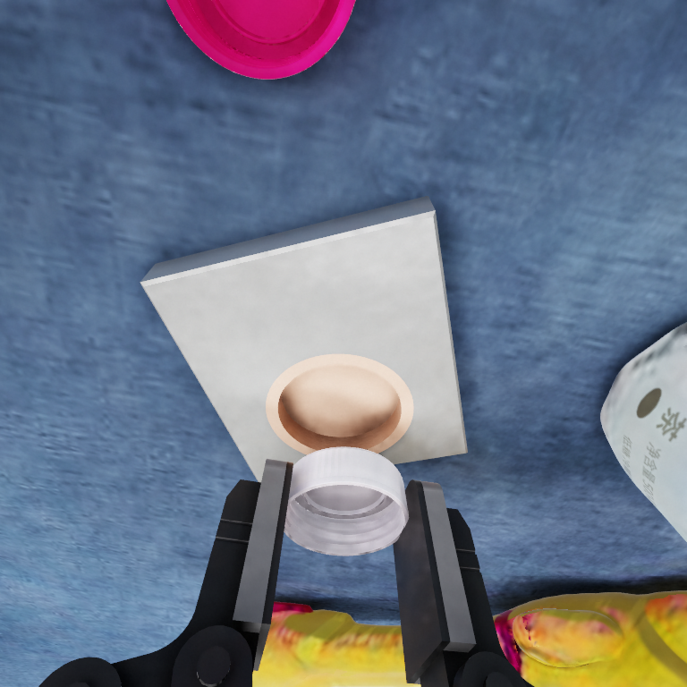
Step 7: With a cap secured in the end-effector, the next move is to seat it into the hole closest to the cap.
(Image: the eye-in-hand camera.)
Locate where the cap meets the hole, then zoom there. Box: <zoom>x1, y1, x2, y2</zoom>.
<zoom>220, 330, 470, 580</zoom>
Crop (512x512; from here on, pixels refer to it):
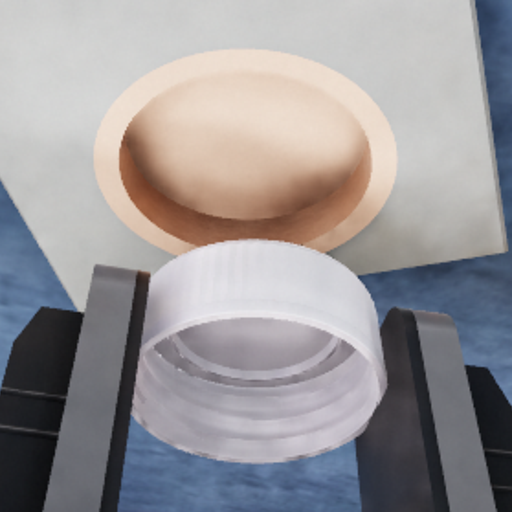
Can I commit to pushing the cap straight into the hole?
Not yet. Move the cap 1.7 mm to the left and 9.0 mm nearer to the camera. Then guide it straight in.
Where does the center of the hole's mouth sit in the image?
(245, 169)
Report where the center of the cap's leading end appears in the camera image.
(255, 315)
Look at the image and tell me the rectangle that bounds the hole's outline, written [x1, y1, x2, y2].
[119, 70, 372, 253]
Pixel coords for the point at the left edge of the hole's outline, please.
(118, 167)
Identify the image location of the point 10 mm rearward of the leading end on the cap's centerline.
(254, 384)
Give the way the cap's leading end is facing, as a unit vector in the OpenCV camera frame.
[0.01, -0.59, 0.81]
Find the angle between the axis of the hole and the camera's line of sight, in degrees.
45 degrees
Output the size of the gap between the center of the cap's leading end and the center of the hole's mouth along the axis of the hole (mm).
18.1 mm
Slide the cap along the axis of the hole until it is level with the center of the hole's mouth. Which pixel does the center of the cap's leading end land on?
(256, 212)
